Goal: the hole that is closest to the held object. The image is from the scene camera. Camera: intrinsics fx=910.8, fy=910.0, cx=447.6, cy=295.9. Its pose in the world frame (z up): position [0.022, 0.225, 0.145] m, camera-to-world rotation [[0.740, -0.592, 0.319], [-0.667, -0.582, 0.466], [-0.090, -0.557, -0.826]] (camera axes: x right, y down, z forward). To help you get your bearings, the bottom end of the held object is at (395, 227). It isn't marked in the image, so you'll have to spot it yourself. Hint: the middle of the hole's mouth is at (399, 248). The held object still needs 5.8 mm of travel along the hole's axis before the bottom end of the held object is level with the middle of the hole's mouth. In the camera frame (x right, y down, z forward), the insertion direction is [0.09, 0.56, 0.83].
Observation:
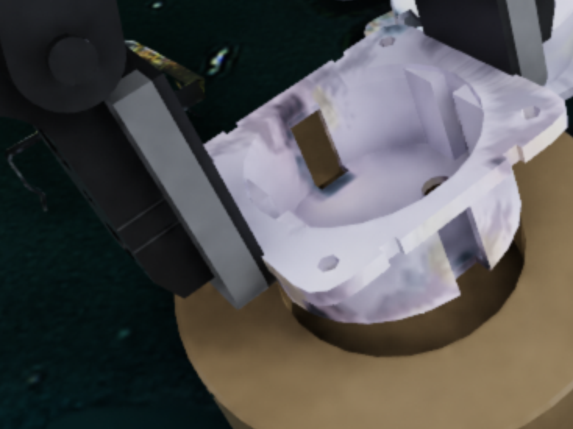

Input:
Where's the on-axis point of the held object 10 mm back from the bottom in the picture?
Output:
(378, 182)
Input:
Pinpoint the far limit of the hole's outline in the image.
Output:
(379, 157)
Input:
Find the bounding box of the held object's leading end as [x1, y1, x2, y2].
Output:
[276, 144, 521, 325]
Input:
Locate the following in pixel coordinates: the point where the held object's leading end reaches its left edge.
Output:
(275, 265)
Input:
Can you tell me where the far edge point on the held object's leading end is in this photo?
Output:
(381, 152)
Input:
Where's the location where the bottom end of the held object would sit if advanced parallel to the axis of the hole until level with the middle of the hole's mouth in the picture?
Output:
(400, 248)
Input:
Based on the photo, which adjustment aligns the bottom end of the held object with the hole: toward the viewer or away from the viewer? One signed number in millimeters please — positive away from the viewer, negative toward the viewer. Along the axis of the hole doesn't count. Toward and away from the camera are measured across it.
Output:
0.2
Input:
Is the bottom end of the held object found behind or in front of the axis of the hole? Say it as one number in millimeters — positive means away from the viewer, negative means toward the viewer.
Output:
-0.2
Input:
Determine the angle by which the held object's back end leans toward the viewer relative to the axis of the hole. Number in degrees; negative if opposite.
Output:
-10
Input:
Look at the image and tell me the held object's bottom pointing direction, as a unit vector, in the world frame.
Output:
[0.02, -0.20, -0.98]
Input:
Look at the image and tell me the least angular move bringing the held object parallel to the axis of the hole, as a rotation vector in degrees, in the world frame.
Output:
[12, 1, 0]
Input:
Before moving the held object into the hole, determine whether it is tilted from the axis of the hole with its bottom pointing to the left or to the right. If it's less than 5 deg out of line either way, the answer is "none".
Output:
right
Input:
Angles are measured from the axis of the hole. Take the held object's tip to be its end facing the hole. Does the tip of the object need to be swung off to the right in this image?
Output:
No.
